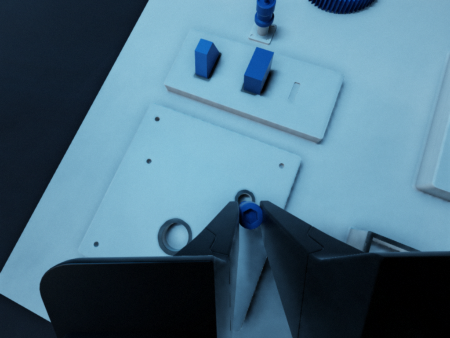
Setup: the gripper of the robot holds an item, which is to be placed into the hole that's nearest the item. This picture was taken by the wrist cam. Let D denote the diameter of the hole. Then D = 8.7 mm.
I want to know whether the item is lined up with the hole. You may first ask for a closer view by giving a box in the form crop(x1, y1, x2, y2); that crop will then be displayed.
crop(190, 150, 290, 250)
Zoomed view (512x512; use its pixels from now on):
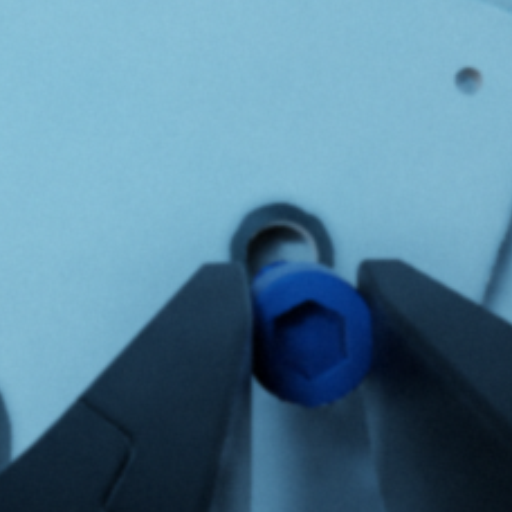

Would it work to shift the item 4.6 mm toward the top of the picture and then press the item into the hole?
Not yet. Tilt the item's top 3.5 degrees left and 8.8 degrees toward the top of the picture, pivoting on its leading end. Then make that move, and guide it straight in.

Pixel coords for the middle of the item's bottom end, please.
[283, 294]

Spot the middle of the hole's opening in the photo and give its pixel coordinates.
[281, 256]

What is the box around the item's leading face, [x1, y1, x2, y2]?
[250, 260, 317, 328]

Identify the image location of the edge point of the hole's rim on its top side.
[281, 219]

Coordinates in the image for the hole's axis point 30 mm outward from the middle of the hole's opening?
[288, 242]

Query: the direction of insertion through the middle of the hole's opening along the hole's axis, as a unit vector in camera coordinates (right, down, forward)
[0.07, 0.19, 0.98]

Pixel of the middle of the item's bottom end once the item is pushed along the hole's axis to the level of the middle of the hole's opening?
[282, 294]

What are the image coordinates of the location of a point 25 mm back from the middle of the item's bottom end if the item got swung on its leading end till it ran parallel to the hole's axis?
[289, 291]

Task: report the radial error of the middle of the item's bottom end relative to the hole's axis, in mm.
4.6 mm
